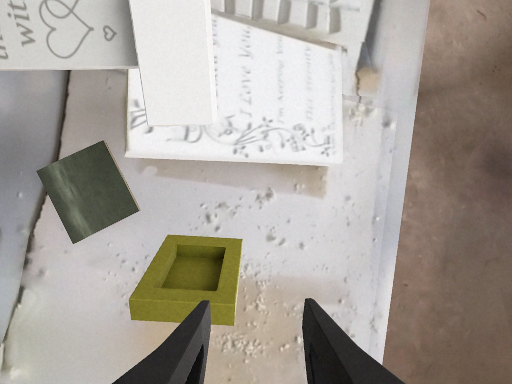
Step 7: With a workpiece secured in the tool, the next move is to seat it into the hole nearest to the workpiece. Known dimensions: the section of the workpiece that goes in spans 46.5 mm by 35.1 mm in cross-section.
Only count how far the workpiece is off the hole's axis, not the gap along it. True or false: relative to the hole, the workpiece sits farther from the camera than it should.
True

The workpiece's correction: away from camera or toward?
Toward the camera.

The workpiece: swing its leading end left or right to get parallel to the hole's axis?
Left

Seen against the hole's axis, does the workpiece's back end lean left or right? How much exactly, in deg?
4 deg left

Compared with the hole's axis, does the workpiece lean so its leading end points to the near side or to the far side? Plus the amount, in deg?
1 deg to the near side

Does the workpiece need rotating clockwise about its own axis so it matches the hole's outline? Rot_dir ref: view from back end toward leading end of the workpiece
Yes

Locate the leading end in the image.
[186, 120]

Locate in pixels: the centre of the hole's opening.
[193, 265]

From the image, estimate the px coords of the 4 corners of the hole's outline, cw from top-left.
[175, 244], [226, 247], [216, 291], [153, 287]

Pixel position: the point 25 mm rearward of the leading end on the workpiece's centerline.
[182, 75]

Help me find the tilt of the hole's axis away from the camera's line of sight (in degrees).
55

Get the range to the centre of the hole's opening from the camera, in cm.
22.1 cm

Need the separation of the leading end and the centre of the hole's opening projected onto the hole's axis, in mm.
102.6

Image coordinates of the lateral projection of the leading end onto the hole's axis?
[190, 121]

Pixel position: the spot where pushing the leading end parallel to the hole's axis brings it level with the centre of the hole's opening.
[190, 263]

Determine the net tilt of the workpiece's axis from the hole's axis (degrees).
4
